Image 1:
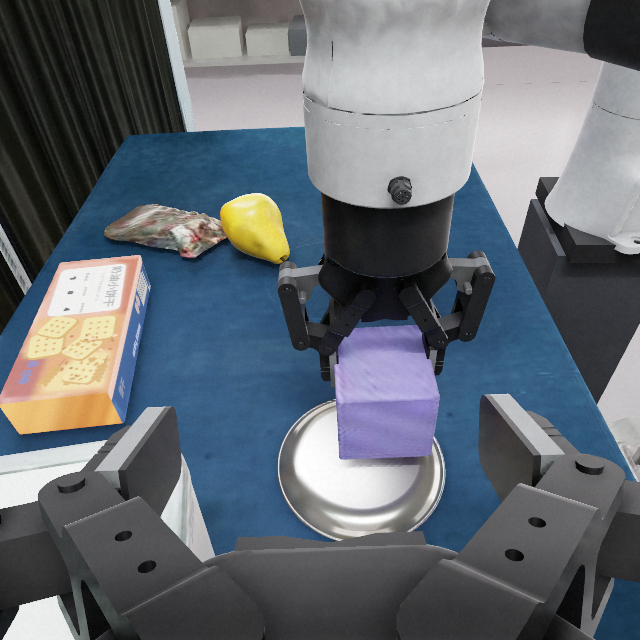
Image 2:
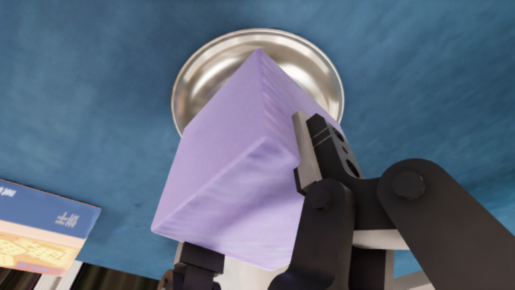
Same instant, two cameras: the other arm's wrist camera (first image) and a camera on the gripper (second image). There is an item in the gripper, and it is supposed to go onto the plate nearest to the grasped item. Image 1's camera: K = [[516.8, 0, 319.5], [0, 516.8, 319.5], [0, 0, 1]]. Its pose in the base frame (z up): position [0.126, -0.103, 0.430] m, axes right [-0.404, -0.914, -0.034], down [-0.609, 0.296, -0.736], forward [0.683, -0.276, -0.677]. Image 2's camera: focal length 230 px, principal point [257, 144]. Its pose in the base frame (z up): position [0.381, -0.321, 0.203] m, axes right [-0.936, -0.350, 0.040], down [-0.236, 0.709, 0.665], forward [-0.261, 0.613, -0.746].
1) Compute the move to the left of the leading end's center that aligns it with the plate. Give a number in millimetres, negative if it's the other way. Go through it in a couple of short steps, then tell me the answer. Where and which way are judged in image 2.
Leading end at [262, 125], plate at [259, 129]
Gap along the axis ≈ 24.8 mm
Pushed straight on, it lands at [260, 105]
Its miss has a component of 3.0 px to the right
Scale that way ≈ 1.32 px/mm
Offset = 3.0 / 1.32 = 2.3 mm
So: +2.3
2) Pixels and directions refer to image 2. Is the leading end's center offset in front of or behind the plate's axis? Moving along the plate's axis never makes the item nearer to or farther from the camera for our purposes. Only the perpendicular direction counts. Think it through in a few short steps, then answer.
Image 2: leading end at [262, 125], plate at [259, 129]
Image 1: leading end at [380, 420], plate at [360, 453]
Let g be the gap along the axis, d the offset away from image 2's camera, and s the offset to the right in image 2
s ≈ 2.3 mm
In image 2 it looks -2.1 mm out along the axis: 0.61 g + 0.79 d - 0.01 s = -2.1
In image 1 it looks 27.1 mm out along the axis: 0.54 g - 0.68 d - 0.5 s = 27.1
Solving: g = 24.8 mm, d = -21.8 mm
So: In front
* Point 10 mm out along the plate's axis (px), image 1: [360, 446]
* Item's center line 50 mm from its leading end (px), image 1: [382, 379]
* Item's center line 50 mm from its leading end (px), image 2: [266, 188]
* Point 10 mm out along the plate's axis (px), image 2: [259, 137]
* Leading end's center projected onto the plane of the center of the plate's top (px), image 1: [378, 437]
